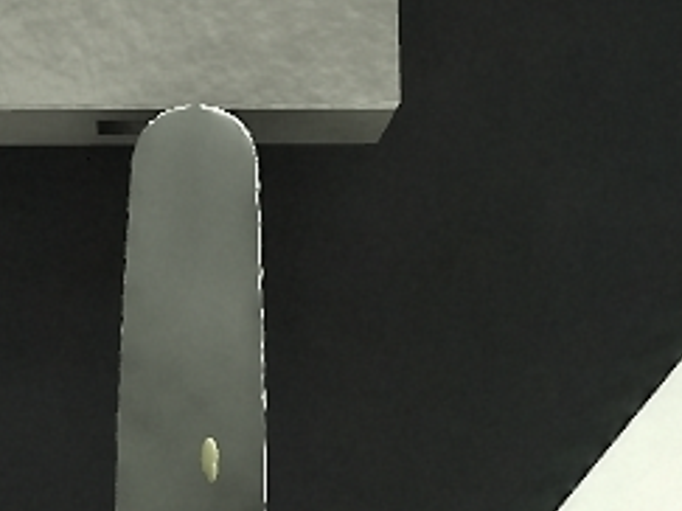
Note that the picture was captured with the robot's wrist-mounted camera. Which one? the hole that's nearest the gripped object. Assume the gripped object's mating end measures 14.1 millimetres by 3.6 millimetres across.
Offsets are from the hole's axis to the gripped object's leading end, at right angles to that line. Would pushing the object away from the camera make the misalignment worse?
No
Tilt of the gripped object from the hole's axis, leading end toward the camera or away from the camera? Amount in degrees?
Toward, 6 deg
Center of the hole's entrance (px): [167, 127]
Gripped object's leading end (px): [196, 110]
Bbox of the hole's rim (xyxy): [94, 119, 240, 135]
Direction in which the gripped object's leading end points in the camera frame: [0.01, -1.00, -0.04]
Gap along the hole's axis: 1.2 mm
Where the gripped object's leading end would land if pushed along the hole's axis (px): [195, 98]
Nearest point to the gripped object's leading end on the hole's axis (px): [167, 138]
